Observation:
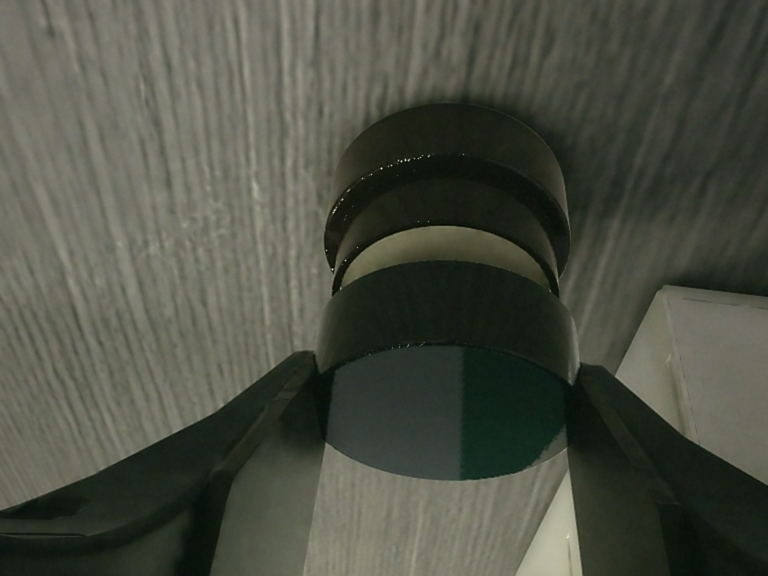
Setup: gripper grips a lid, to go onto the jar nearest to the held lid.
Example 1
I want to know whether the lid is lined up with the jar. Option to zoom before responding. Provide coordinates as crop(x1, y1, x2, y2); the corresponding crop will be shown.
crop(250, 120, 670, 540)
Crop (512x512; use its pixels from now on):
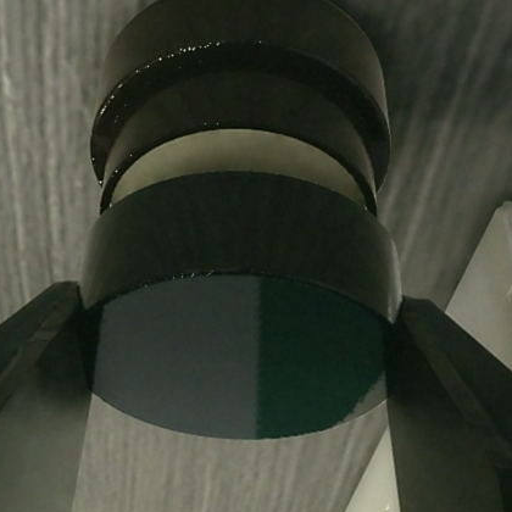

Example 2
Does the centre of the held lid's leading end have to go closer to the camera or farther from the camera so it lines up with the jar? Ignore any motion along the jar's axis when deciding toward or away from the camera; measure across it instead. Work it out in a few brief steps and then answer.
Leading end at x=238, y=270, jar at x=236, y=224
Gap along the axis ≈ 5.3 mm
Pushed straight on, it lands at x=239, y=243
Its miss has a component of 18.5 px farther from the camera
Scale that way ≈ 4.57 px/mm
Offset = 18.5 / 4.57 = 4.0 mm
Answer: Closer

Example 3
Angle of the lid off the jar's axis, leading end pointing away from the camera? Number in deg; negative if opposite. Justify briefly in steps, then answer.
If it were straight, the lid would be seen about 50° from end-on
It's seen about 55° from end-on
Its tail end leans 55 - 50 = 5° farther from the camera, so its leading end points closer to the camera
Answer: -5

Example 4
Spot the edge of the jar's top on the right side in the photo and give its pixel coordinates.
x=378, y=228

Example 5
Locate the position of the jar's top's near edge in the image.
x=239, y=120

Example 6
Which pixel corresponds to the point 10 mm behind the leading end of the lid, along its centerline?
x=236, y=330

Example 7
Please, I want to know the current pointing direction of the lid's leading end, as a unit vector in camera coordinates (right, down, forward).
[0.07, -0.78, 0.62]

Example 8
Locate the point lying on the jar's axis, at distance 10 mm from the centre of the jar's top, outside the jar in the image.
x=235, y=278

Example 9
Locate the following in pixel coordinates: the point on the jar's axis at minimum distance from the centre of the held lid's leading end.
x=236, y=252
